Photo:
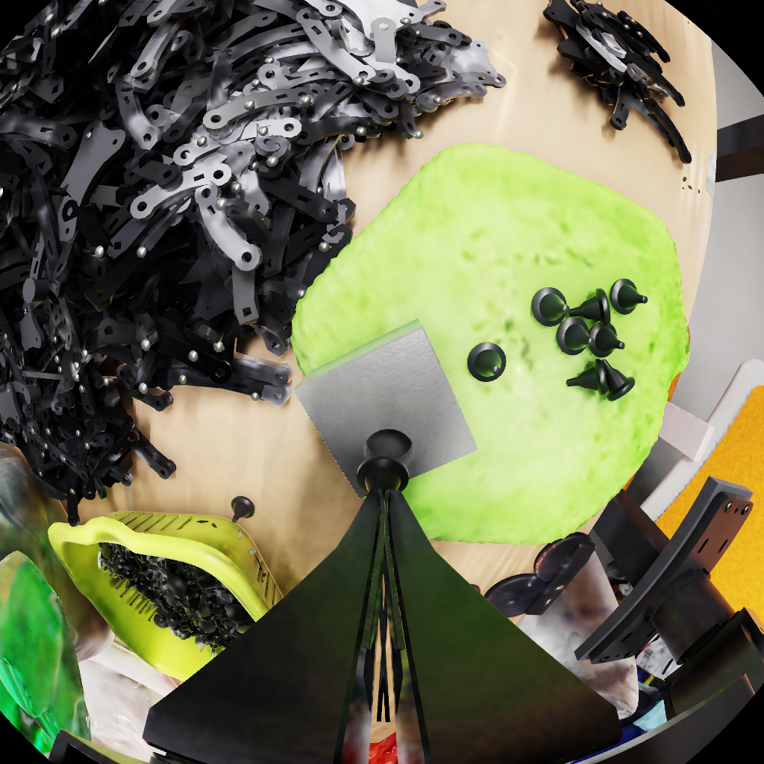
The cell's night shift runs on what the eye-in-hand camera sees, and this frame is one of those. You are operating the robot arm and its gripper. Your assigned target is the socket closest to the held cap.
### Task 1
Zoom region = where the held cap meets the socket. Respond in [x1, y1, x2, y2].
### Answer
[330, 400, 450, 520]
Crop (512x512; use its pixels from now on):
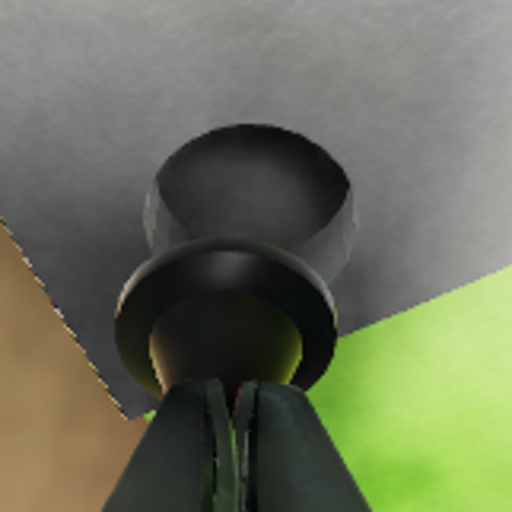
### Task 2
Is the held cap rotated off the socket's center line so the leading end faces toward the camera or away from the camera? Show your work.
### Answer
If it were straight, the held cap would be seen about 31° from end-on
It's seen about 40° from end-on
Its tail end leans 40 - 31 = 9° away from the camera, so its leading end points toward the camera
Answer: toward
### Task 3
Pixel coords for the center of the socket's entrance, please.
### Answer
(251, 221)
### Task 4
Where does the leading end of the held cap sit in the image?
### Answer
(226, 313)
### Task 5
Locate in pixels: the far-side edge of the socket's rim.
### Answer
(246, 313)
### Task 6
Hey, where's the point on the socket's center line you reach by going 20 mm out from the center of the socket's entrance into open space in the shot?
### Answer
(245, 354)
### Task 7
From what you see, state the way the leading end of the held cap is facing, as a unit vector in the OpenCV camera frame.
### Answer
[0.03, -0.43, 0.90]
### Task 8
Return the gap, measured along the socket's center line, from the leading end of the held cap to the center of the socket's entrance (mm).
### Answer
14.5 mm
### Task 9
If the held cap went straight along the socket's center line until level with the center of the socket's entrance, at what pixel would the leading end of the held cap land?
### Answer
(232, 221)
